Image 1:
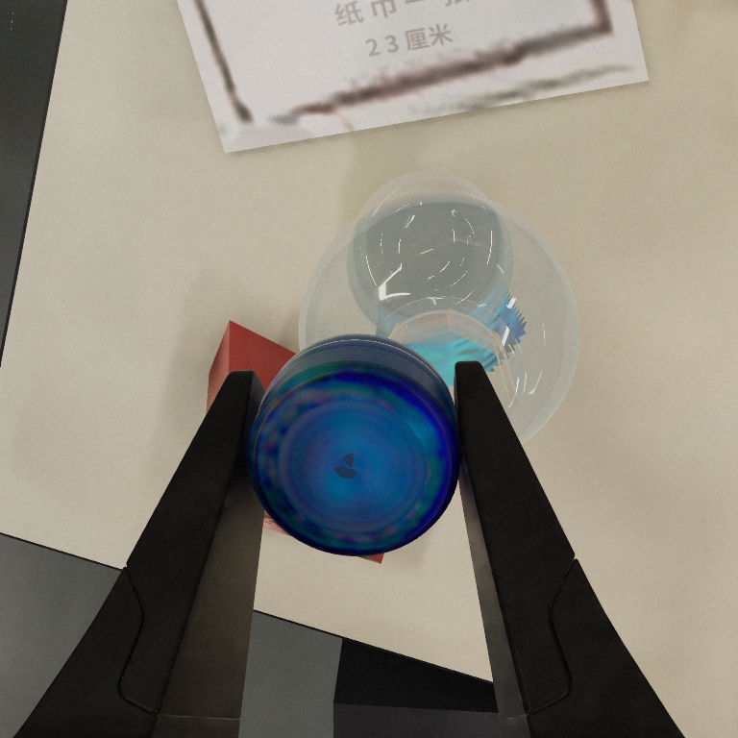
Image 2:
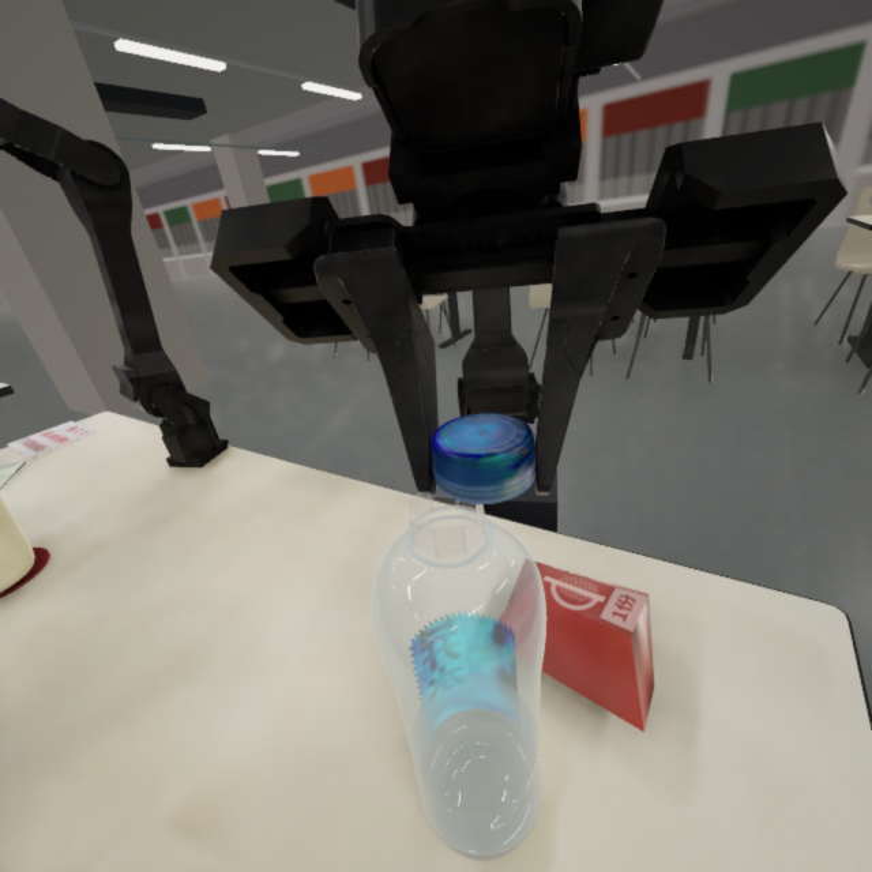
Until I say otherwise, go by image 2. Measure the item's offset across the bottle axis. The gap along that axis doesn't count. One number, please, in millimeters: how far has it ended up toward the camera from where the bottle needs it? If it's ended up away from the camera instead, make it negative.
+2.4 mm
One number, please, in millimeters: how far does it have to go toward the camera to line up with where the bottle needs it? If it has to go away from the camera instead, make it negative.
-2.4 mm
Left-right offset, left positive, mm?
-14.4 mm
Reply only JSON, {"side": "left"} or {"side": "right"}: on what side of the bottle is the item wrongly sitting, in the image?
{"side": "right"}
